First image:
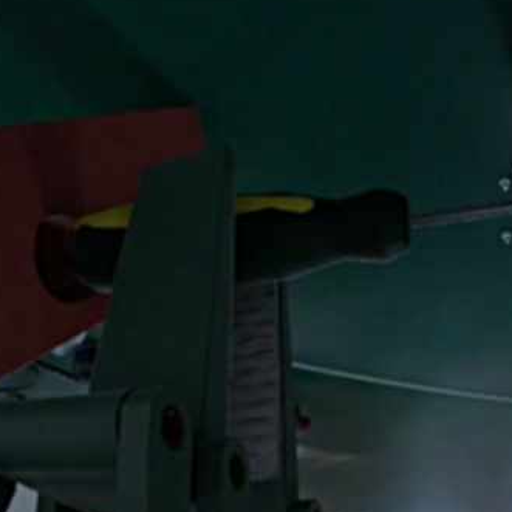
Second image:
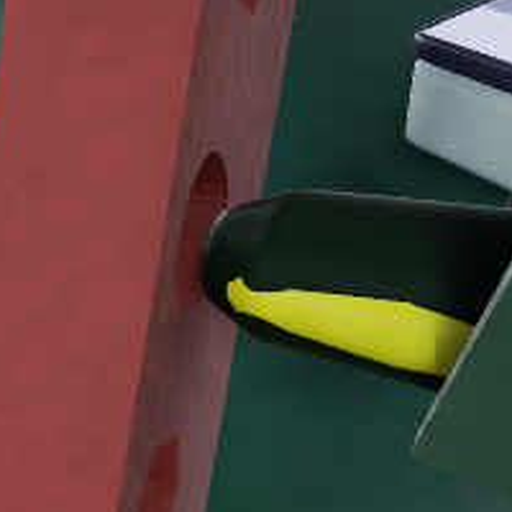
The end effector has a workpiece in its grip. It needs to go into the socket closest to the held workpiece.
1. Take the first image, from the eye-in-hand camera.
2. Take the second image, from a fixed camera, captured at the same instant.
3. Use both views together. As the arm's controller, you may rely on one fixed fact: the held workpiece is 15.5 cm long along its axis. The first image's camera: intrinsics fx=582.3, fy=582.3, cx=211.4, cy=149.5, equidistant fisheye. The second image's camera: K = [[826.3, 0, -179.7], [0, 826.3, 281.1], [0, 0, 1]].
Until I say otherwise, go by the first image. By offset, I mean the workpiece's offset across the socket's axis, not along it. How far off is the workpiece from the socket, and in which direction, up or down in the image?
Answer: 1.7 mm up
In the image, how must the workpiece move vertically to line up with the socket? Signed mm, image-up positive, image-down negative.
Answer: -1.7 mm
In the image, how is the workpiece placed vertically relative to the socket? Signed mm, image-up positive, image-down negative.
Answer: +1.7 mm
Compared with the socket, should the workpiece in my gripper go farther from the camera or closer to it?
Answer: It should go closer to the camera.
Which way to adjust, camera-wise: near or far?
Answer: Near.
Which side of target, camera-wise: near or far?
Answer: Far.
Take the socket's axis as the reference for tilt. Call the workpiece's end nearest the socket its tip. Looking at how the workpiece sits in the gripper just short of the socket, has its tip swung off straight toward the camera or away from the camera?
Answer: Its tip has swung 4° toward the camera.
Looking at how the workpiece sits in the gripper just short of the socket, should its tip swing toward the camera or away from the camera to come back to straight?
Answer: Its tip should swing 4° away from the camera.
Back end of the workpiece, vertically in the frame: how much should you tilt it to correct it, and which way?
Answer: 5°, up
